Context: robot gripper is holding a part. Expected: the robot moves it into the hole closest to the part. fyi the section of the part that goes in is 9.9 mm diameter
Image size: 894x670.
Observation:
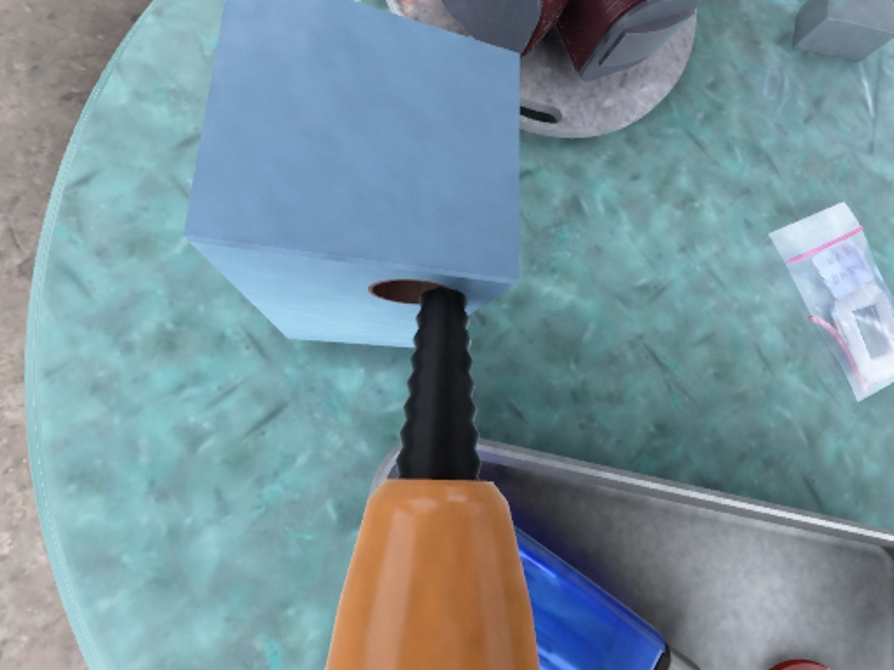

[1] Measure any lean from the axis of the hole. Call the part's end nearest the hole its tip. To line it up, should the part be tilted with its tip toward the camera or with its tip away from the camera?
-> Tilt it 13° with its tip toward the camera.
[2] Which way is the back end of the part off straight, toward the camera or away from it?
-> Toward the camera, by 13°.
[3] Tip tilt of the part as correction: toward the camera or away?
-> As correction, the tip should be tilted 13° toward the camera.
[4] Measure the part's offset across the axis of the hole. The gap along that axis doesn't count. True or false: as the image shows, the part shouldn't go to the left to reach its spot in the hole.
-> False
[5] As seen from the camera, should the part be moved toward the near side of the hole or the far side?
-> far
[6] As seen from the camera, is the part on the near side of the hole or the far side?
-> near
